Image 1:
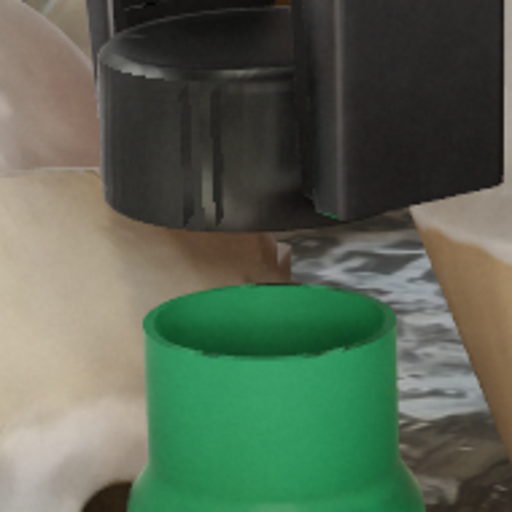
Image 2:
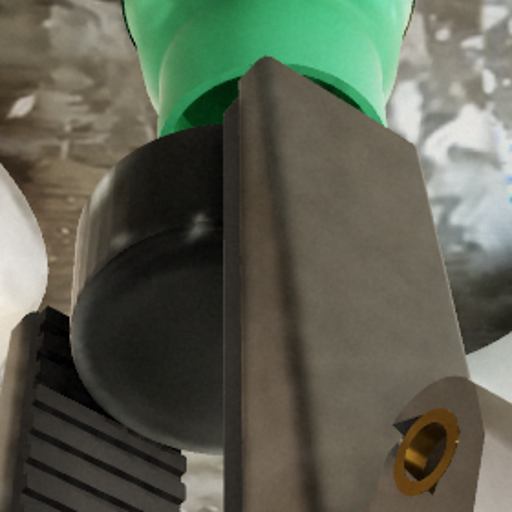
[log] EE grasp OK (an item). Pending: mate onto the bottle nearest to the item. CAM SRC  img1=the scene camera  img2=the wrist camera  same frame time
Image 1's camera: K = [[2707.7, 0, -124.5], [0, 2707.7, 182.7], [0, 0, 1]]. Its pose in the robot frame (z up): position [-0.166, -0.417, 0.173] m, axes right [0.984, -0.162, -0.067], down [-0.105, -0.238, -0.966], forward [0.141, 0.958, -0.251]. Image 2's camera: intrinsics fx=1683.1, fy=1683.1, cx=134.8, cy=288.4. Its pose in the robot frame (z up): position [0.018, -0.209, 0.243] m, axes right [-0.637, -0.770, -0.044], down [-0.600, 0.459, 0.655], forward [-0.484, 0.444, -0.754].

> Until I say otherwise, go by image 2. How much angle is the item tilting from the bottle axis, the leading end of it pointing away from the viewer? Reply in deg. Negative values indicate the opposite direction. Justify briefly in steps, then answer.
If it were straight, the item would be seen about 40° from end-on
It's seen about 40° from end-on
Its tail end leans 40 - 40 = 0°
Final answer: 0

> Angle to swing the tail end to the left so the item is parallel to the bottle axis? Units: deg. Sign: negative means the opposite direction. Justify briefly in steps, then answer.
Leading end at [230, 247]
10 mm back along its center line: [231, 305]
If it were straight, that would be at [230, 304]
The difference has a component of 0.6 px to the right
At about 9.05 px/mm, that's 0.6 / 9.05 = 0.1 mm
Its tail end leans asin(0.1 / 10) = 1° that way, so its leading end points to the left
Final answer: 1

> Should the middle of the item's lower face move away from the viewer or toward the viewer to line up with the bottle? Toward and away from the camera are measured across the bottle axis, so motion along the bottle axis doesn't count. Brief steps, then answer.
Image 2: leading end at [230, 247], bottle at [272, 160]
Image 1: leading end at [261, 189], bottle at [268, 320]
Let g be the gap along the axis, d the offset away from image 2's camera, and s the offset to the right in image 2
s ≈ -5.0 mm
In image 2 it looks 9.7 mm out along the axis: 0.6 g + 0.8 d + 0.02 s = 9.7
In image 1 it looks 14.7 mm out along the axis: 0.95 g + 0.1 d - 0.29 s = 14.7
Solving: g = 13.7 mm, d = 1.9 mm
Final answer: Toward
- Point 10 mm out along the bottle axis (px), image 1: [265, 233]
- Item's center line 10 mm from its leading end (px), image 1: [258, 102]
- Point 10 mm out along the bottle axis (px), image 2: [273, 212]
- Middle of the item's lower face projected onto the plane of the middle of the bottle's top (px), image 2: [231, 175]
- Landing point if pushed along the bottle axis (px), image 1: [265, 305]

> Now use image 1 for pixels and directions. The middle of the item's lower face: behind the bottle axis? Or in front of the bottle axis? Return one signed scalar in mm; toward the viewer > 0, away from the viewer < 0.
-5.4

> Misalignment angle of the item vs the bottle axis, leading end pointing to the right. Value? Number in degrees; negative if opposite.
0
